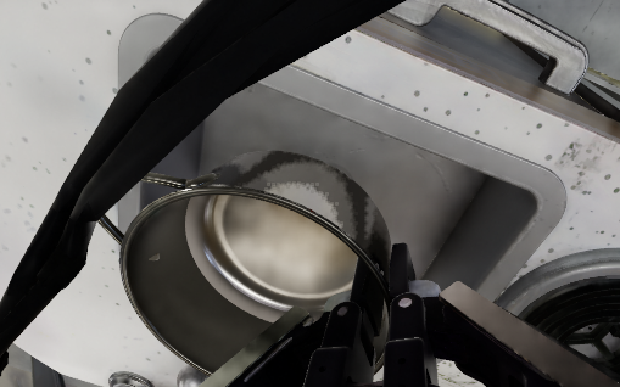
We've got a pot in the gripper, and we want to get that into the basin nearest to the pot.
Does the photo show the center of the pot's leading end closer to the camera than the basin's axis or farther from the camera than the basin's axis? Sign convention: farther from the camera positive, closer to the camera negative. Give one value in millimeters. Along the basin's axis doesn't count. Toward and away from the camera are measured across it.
-8
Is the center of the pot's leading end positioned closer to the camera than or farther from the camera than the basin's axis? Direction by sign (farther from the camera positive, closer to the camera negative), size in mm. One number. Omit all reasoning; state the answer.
-8
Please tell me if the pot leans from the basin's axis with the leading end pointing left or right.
Right
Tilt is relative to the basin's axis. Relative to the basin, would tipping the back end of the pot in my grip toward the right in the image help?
Yes
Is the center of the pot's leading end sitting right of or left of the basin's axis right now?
Left
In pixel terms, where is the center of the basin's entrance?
[315, 237]
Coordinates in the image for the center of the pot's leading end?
[293, 239]
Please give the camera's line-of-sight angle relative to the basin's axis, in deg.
37°
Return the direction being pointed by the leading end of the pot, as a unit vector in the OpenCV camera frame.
[0.18, -0.57, 0.80]
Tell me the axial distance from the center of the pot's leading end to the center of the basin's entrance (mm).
19 mm
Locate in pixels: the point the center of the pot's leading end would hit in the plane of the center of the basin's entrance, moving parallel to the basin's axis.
[300, 221]
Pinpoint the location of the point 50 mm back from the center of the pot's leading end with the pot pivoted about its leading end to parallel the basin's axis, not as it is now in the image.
[270, 298]
